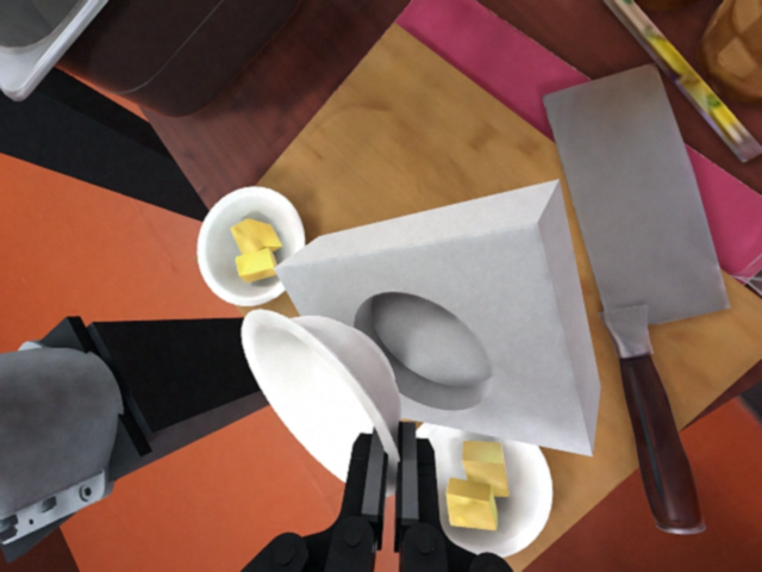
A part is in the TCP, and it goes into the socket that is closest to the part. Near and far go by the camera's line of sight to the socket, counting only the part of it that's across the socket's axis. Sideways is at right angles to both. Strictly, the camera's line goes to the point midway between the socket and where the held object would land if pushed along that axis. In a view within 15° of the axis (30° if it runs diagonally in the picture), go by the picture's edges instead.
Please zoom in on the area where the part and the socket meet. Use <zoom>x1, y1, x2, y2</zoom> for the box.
<zoom>230, 170, 570, 510</zoom>
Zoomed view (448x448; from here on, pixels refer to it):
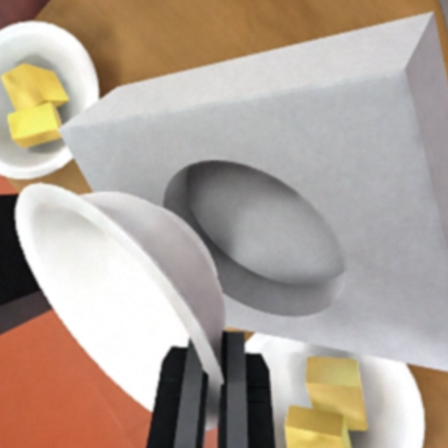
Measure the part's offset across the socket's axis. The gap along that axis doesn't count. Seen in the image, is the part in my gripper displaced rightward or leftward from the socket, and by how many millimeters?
Leftward, 19.4 mm
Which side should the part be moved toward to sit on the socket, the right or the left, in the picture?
right
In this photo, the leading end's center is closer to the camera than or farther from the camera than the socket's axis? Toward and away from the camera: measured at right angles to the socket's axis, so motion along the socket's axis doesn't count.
farther
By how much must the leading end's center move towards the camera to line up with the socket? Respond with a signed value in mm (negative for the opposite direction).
14.0
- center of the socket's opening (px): (245, 244)
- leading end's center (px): (173, 251)
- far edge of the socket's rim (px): (211, 284)
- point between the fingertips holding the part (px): (215, 369)
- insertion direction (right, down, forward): [0.51, -0.53, 0.68]
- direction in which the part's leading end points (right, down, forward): [0.63, -0.46, 0.62]
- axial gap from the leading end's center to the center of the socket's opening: 12.3 mm
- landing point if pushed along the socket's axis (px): (191, 230)
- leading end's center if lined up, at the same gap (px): (230, 267)
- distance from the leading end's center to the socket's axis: 23.9 mm
